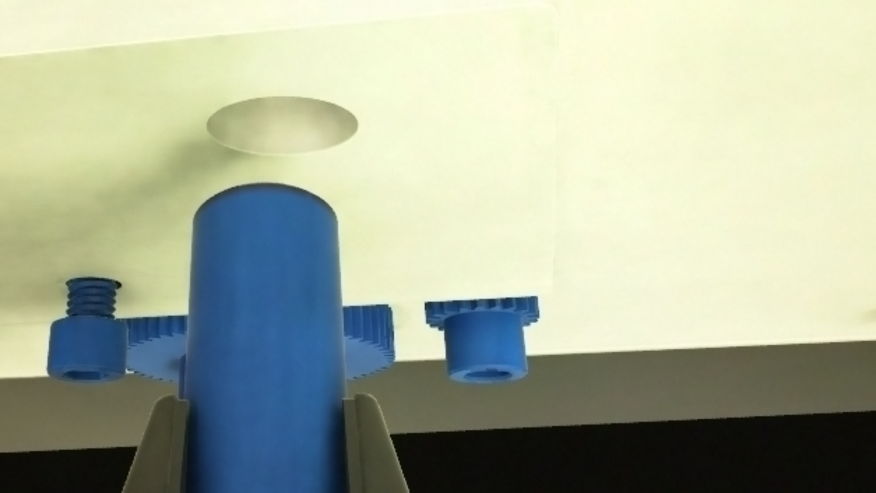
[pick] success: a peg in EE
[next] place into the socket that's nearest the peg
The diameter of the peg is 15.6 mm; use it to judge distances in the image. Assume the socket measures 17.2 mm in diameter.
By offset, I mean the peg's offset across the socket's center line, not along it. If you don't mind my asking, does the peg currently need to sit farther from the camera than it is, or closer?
farther
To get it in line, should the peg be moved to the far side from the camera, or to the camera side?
To the far side from the camera, 3.0 mm.
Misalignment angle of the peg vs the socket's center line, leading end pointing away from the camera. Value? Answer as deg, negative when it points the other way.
16
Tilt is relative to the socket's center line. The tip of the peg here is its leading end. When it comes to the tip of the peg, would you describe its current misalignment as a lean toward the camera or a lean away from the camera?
Away
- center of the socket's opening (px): [282, 128]
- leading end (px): [265, 222]
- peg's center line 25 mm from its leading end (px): [265, 450]
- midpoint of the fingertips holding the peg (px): [275, 439]
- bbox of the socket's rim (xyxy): [207, 97, 357, 155]
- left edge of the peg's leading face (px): [192, 222]
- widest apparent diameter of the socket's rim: 150 px
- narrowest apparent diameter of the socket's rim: 58 px
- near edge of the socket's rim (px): [282, 97]
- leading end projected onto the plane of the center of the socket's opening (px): [265, 118]
